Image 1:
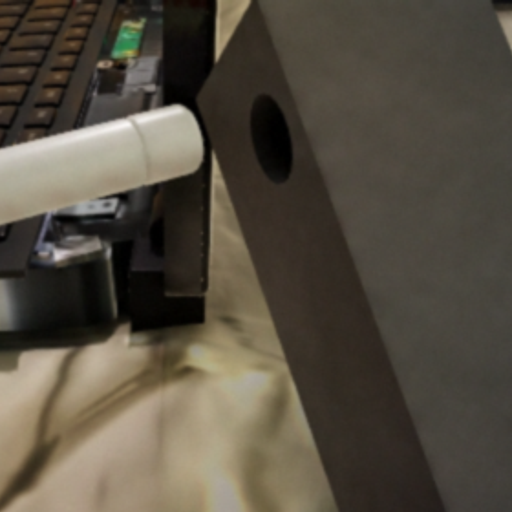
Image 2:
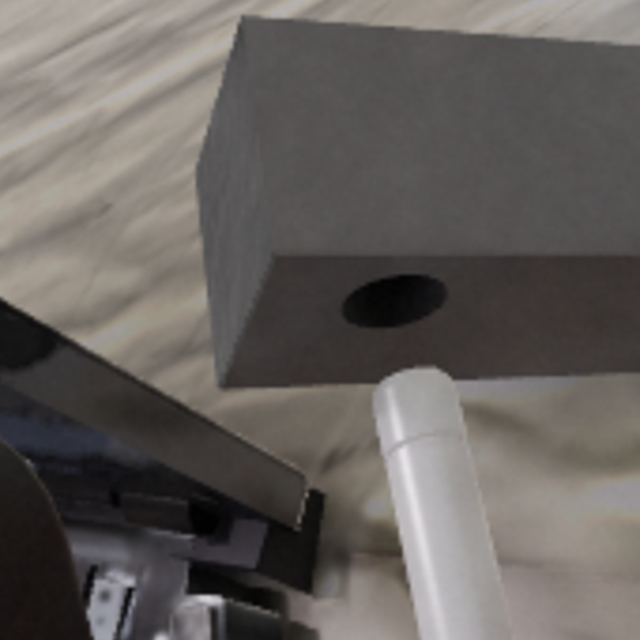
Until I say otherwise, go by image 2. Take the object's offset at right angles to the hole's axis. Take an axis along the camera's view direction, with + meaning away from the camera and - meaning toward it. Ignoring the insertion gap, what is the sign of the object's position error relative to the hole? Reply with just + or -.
-
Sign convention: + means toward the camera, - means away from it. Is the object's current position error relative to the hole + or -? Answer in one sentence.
The error is +.
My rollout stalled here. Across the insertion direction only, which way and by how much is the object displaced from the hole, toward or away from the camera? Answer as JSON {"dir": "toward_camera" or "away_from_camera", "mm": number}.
{"dir": "toward_camera", "mm": 5}
